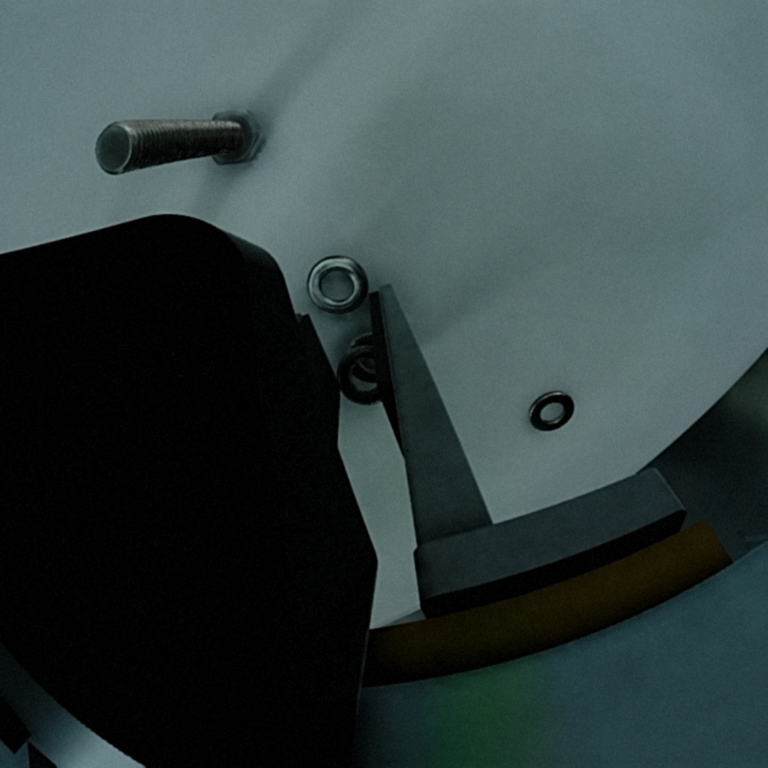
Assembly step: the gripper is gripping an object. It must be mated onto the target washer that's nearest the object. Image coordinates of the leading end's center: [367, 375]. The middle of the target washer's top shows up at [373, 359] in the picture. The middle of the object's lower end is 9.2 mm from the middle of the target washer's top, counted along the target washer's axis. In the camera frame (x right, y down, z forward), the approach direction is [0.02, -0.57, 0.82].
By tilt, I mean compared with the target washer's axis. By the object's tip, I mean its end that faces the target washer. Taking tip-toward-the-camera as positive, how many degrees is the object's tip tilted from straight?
-37 degrees
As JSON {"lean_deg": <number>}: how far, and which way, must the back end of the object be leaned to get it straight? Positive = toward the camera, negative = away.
{"lean_deg": -37}
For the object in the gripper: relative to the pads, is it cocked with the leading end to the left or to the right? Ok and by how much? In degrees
Hard to tell from this view: probably between 29° left and 10° right. A closer look or another angle would help.
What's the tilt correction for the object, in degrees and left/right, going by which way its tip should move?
10° left
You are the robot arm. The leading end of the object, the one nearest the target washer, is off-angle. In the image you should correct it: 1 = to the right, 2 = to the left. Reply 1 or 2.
2
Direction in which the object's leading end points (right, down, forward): [0.13, 0.06, 0.99]
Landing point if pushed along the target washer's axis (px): [368, 360]
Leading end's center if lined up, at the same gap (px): [372, 374]
